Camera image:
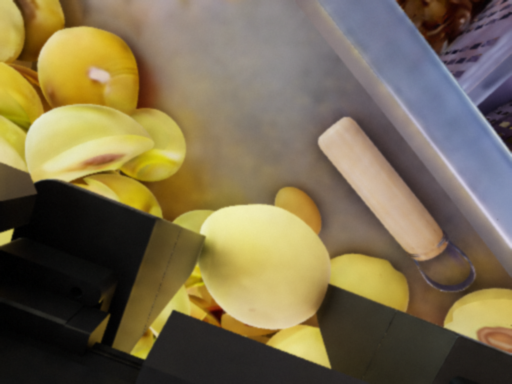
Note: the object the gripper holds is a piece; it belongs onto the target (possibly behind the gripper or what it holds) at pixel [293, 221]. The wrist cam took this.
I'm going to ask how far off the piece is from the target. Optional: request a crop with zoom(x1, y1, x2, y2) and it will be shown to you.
zoom(180, 174, 390, 384)
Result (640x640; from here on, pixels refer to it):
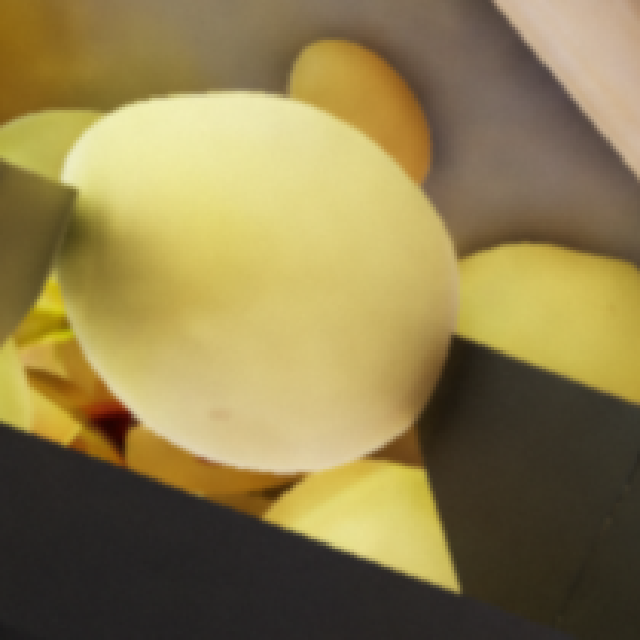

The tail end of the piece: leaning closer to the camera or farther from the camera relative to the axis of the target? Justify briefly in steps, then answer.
Leading end at (256, 262)
20 mm back along its center line: (238, 366)
If it were straight, that would be at (216, 342)
The difference has a component of 14.6 px farther from the camera
At about 5.43 px/mm, that's 14.6 / 5.43 = 2.7 mm
Its tail end leans asin(2.7 / 20) = 8° that way, so its leading end points closer to the camera
So: Farther

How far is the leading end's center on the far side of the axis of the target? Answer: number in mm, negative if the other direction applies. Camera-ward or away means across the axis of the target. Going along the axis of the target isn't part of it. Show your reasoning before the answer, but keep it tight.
Leading end at (256, 262), target at (347, 145)
Gap along the axis ≈ 55.7 mm
Pushed straight on, it lands at (329, 118)
Its miss has a component of 16.5 px closer to the camera
Scale that way ≈ 4.11 px/mm
Offset = 16.5 / 4.11 = 4.0 mm
So: -4.0

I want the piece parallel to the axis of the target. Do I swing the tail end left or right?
Left

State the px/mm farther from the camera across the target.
4.1

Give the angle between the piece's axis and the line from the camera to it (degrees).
46

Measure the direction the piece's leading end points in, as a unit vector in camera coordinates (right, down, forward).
[0.15, -0.54, 0.83]

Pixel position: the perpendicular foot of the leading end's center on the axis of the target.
(281, 297)
